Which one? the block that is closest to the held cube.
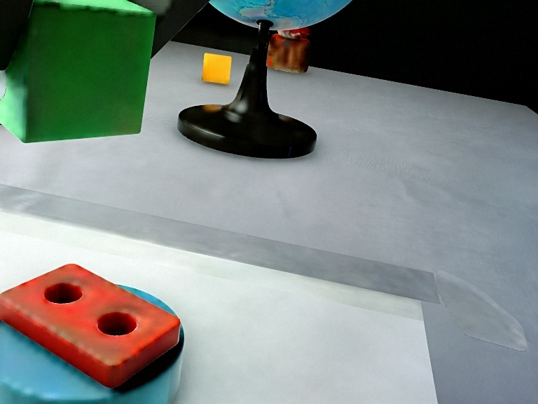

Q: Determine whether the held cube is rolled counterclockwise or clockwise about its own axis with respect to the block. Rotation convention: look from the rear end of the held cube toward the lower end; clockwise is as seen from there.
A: Clockwise
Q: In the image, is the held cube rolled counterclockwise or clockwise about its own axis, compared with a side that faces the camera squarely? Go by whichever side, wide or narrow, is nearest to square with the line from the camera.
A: Counterclockwise
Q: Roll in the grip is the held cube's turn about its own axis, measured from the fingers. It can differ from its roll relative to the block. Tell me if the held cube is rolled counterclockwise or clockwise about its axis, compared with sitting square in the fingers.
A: Clockwise
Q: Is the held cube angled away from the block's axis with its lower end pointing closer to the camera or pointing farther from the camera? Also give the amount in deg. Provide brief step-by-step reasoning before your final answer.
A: If it were straight, the held cube would be seen about 74° from end-on
It's seen about 71° from end-on
Its rear end leans 74 - 71 = 3° closer to the camera, so its lower end points farther from the camera
Answer: 3° farther
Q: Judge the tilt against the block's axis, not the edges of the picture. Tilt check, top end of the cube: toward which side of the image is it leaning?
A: Right
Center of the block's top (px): [89, 306]
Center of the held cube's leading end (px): [56, 117]
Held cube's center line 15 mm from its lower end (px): [61, 50]
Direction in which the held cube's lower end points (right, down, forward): [-0.22, 0.88, 0.41]
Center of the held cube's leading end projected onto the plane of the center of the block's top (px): [54, 310]
